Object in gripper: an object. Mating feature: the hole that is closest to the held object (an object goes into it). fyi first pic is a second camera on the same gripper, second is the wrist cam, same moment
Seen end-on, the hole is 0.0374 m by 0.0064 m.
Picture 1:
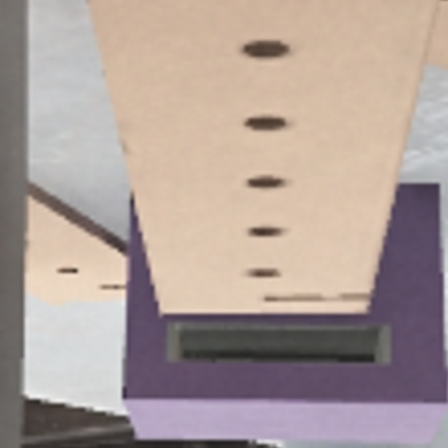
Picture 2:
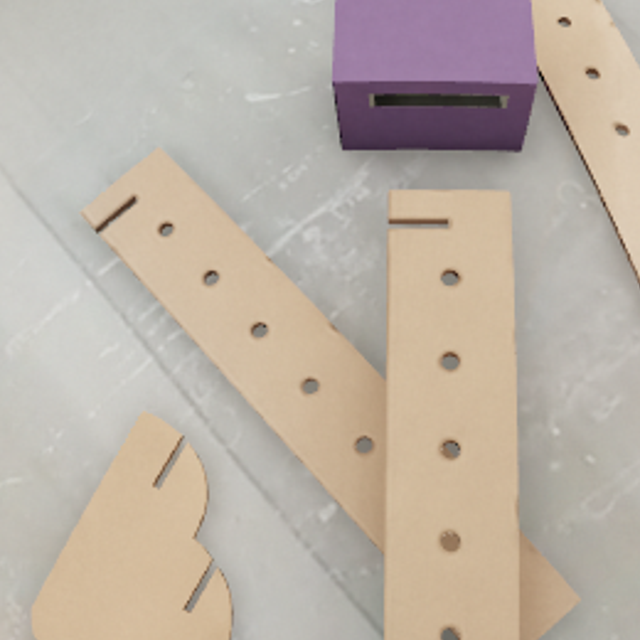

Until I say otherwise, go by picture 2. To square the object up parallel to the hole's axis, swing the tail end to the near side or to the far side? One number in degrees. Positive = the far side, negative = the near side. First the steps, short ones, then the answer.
Leading end at (449,192)
50 mm back along its center line: (450,358)
If it were straight, that would be at (451,358)
The difference has a component of 0.5 px to the near side
At about 1.11 px/mm, that's 0.5 / 1.11 = 0.5 mm
Its tail end leans asin(0.5 / 50) = 1° that way, so its leading end points to the far side
Answer: 1
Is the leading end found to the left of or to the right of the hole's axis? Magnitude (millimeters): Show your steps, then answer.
Leading end at (449,192), hole at (438,100)
Gap along the axis ≈ 32.3 mm
Pushed straight in, it lands at (446,99)
Its miss has a component of 8.4 px right
Scale that way ≈ 3.43 px/mm
Offset = 8.4 / 3.43 = 2.4 mm
Answer: right, 2.4 mm
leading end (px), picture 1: (263,303)
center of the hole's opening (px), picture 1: (278,343)
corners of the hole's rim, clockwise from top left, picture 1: (175,324), (381,326), (382,362), (174,359)
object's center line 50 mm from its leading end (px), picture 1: (263,223)
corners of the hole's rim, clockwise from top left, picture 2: (374,94), (503,95), (501,107), (374,106)
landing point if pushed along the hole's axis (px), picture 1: (264,345)
